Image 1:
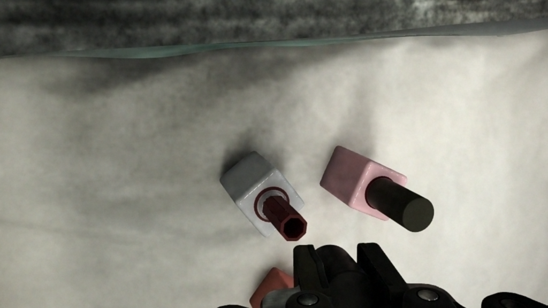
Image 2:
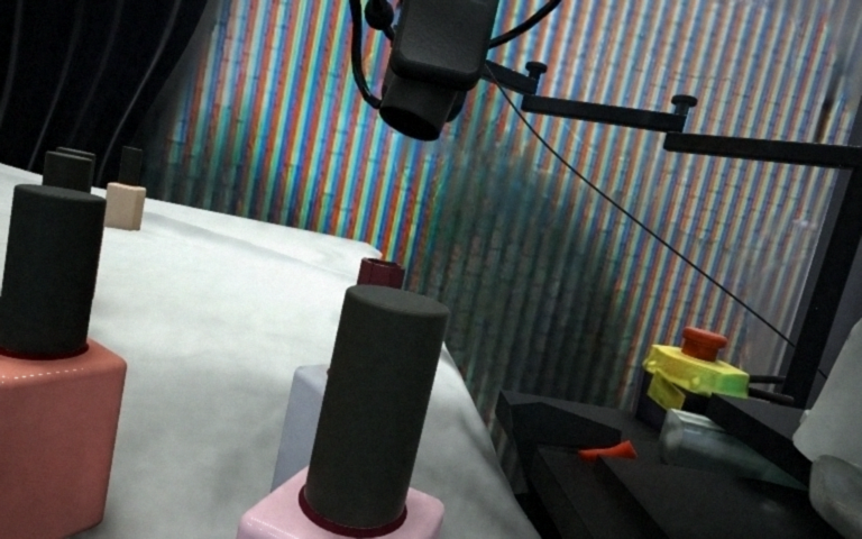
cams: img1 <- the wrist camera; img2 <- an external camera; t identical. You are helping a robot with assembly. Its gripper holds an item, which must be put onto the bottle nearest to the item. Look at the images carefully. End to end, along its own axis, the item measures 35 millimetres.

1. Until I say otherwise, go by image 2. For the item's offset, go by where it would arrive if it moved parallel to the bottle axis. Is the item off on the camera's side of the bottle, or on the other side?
the camera's side

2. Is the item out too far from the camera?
No

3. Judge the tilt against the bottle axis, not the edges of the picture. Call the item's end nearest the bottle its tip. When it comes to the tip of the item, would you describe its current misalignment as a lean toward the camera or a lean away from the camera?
Toward

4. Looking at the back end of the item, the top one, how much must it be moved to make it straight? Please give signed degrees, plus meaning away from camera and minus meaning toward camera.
-13.8°

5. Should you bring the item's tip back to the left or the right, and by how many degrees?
The right, 10.3°
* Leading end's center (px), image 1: (329, 267)
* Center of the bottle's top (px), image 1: (293, 227)
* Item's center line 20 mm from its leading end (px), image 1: (340, 284)
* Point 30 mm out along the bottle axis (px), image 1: (320, 256)
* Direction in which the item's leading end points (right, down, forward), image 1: [-0.06, -0.04, 1.00]
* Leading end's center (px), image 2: (408, 125)
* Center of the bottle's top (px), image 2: (384, 263)
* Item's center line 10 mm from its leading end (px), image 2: (423, 90)
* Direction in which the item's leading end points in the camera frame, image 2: [-0.37, 0.92, -0.13]
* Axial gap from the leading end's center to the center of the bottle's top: 36.6 mm
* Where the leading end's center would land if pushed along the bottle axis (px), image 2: (379, 262)
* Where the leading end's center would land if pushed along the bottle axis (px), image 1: (295, 231)

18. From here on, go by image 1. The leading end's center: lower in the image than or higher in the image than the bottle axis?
Lower

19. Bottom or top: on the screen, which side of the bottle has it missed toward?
bottom
